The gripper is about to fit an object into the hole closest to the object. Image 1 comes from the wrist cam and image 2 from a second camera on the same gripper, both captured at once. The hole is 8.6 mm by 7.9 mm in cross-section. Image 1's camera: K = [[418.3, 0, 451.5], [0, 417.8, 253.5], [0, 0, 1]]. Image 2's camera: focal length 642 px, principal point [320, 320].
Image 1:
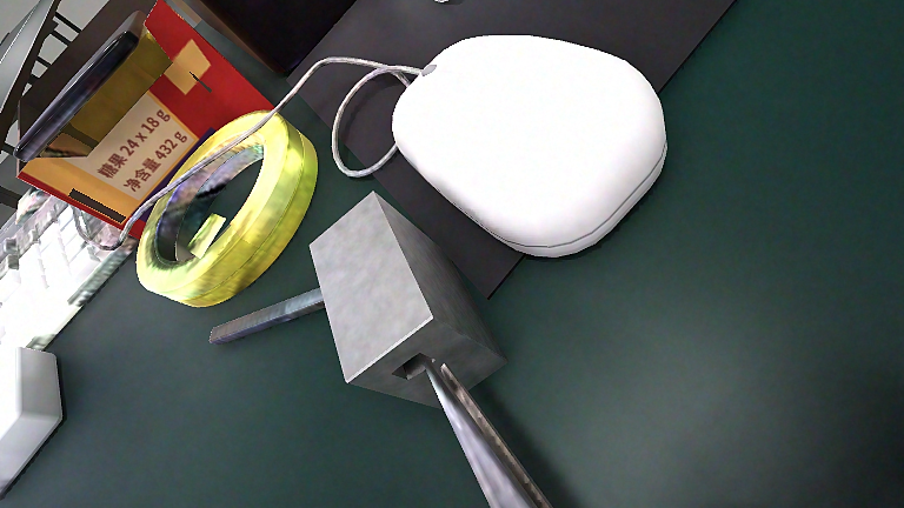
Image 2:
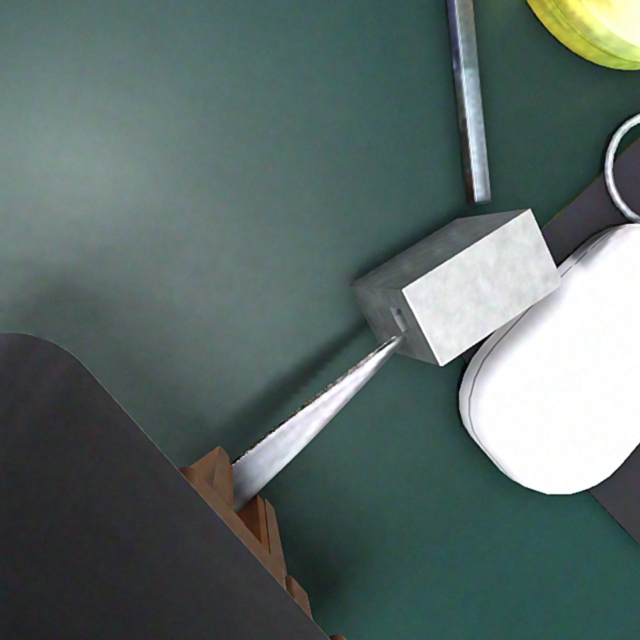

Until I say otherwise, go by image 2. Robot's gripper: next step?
Swing the object's rear end 8° up in the image, pivoting on its leading end. Turn it 10° clockwise, as seen from its rear end. Shift the object 0.0039 m up in the image and 0.0027 m toward the camera. Then push it straight in.
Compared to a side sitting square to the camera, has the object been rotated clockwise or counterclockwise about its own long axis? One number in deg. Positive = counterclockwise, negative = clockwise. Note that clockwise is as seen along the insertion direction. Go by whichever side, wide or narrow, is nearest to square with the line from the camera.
-12
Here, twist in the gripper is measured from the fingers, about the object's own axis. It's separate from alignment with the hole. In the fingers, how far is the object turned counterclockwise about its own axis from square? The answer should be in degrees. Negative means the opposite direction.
12
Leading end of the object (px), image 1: [435, 363]
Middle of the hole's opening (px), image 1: [414, 367]
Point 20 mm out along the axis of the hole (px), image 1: [447, 450]
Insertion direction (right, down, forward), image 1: [-0.39, -0.67, 0.63]
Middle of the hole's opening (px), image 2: [400, 320]
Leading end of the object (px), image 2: [400, 337]
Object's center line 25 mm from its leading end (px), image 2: [337, 394]
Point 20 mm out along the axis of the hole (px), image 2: [343, 357]
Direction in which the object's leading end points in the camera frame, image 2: [0.74, -0.63, 0.24]
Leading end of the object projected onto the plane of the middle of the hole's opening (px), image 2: [405, 334]
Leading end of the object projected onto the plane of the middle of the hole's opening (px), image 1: [432, 357]
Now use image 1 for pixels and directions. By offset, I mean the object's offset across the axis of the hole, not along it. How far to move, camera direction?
0.7 mm away from the camera.
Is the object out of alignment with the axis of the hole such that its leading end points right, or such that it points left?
Left
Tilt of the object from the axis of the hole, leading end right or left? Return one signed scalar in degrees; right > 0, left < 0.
-6
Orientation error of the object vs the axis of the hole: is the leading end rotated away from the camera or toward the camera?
Away
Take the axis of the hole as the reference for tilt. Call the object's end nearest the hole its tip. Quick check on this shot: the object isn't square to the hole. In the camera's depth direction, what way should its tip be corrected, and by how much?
Toward the camera, 5°
